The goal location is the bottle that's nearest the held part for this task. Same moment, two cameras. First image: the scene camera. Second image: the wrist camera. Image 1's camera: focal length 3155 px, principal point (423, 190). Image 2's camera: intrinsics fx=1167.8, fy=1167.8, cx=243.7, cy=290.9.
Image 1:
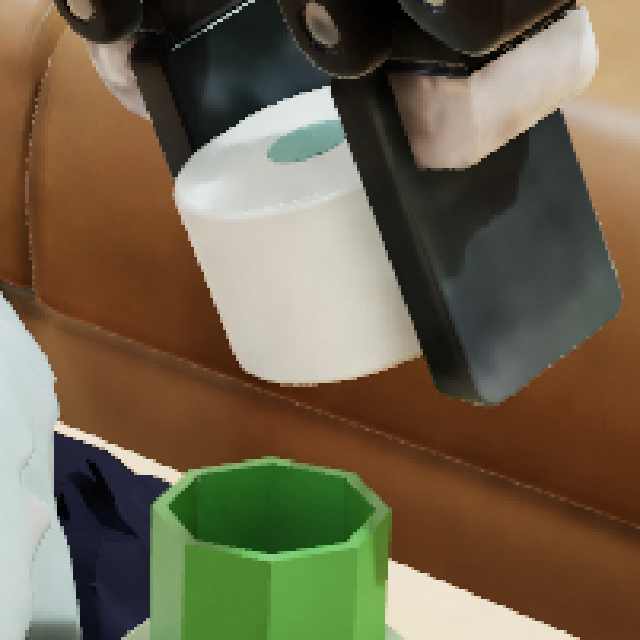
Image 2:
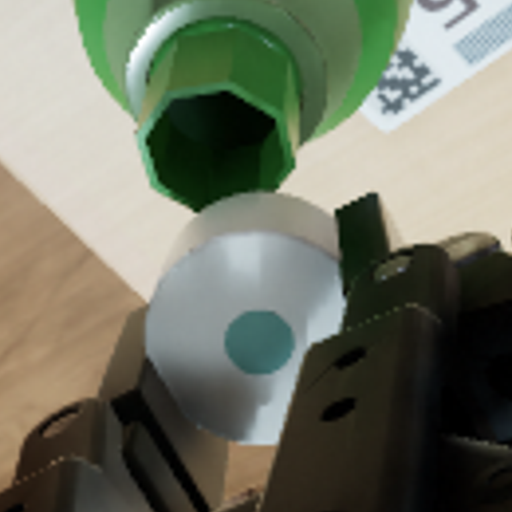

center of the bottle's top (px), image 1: (271, 507)
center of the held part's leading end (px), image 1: (371, 312)
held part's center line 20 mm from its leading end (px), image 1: (310, 146)
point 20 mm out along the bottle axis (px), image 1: (276, 330)
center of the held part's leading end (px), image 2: (264, 289)
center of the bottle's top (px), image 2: (215, 152)
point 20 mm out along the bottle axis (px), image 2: (203, 231)
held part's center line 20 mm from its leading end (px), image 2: (259, 340)
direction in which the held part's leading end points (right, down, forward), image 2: [0.05, -0.33, 0.94]
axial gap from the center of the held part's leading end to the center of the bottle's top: 0.018 m
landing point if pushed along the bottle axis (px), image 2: (270, 216)
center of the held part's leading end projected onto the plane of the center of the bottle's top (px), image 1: (365, 467)
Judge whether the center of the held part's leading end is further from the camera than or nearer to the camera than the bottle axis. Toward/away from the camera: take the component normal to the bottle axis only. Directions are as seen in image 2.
further
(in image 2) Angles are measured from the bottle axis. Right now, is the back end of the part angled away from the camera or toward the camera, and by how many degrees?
Toward the camera, 20 degrees
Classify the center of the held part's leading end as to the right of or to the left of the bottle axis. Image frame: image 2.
right
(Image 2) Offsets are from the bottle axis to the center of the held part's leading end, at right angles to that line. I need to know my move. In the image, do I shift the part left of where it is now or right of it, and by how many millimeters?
Left of it, 9 mm
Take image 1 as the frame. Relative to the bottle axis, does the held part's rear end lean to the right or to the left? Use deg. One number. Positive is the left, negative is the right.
20
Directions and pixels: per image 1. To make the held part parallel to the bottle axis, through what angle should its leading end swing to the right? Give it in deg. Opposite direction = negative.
-20
